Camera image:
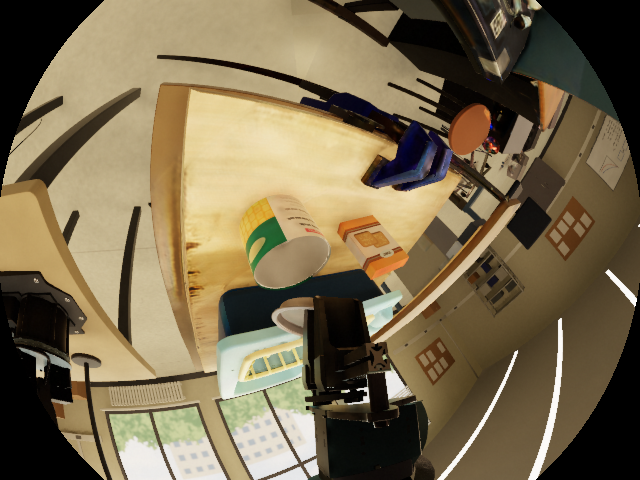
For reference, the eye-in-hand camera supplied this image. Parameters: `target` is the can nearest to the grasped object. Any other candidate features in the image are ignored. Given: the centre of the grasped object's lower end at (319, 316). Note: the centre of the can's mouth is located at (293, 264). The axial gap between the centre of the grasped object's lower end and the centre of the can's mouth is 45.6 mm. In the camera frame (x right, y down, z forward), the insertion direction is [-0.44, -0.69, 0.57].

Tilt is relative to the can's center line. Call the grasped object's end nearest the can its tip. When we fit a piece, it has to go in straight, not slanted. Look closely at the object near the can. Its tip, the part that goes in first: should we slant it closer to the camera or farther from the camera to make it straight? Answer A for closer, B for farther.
A
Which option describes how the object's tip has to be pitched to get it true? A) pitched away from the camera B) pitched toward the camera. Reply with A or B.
B
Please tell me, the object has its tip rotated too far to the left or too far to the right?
Too far to the right.
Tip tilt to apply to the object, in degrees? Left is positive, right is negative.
+33°
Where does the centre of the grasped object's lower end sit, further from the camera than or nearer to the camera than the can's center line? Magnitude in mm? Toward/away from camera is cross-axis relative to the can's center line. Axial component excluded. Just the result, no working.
further, 5 mm
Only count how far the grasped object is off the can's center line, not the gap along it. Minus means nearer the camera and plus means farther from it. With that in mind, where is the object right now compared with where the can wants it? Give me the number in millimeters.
+5 mm
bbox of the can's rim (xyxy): [255, 235, 328, 287]
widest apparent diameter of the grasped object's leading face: 81 px
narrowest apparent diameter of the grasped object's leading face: 31 px
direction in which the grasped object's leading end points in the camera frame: [0.14, -0.73, 0.67]
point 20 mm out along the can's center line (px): (303, 284)
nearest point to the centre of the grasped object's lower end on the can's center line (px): (318, 313)
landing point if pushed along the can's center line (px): (294, 267)
